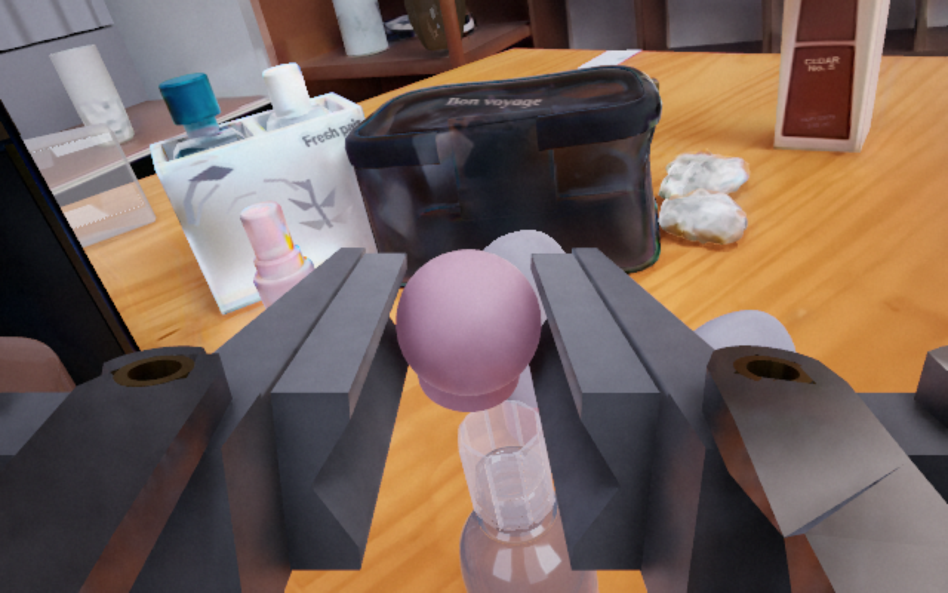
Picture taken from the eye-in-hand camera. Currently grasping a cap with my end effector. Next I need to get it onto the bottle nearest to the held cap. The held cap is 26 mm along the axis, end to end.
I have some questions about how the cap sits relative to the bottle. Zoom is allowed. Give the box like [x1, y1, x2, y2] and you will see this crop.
[300, 220, 670, 590]
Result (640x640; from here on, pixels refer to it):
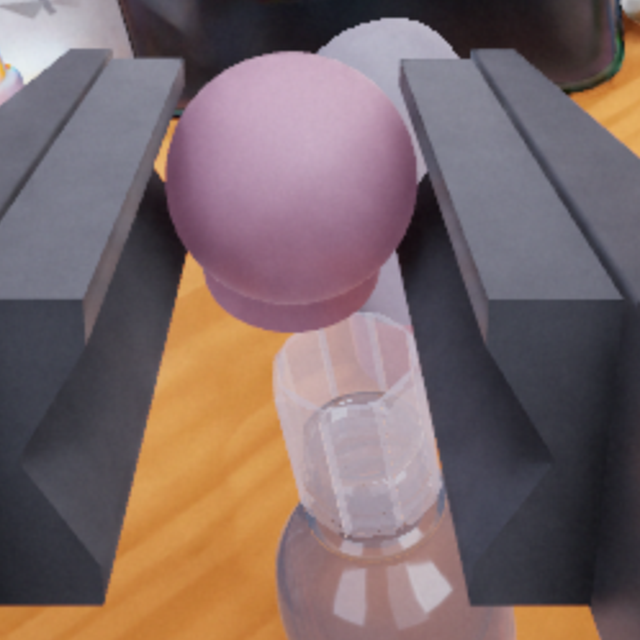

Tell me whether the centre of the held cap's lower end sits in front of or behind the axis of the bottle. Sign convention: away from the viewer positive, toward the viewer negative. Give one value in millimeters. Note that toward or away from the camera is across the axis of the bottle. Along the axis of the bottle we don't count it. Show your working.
Leading end at [291, 264], bottle at [345, 359]
Gap along the axis ≈ 16.3 mm
Pushed straight on, it lands at [316, 372]
Its miss has a component of 6.5 px toward the viewer
Scale that way ≈ 5.95 px/mm
Offset = 6.5 / 5.95 = 1.1 mm
=> -1.1

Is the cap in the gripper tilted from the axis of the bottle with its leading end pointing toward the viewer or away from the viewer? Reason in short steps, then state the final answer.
If it were straight, the cap would be seen about 53° from end-on
It's seen about 42° from end-on
Its tail end leans 53 - 42 = 11° toward the viewer, so its leading end points away from the viewer
=> away

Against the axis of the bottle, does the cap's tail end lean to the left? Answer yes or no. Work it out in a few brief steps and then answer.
Leading end at [291, 264]
20 mm back along its center line: [291, 125]
If it were straight, that would be at [255, 107]
The difference has a component of 31.1 px to the right
At about 10.21 px/mm, that's 31.1 / 10.21 = 3.0 mm
Its tail end leans asin(3.0 / 20) = 9° that way, so its leading end points to the left
=> no

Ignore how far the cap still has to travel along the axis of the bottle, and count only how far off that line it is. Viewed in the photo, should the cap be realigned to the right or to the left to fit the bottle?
Right

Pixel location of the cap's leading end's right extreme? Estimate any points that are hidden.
[378, 254]
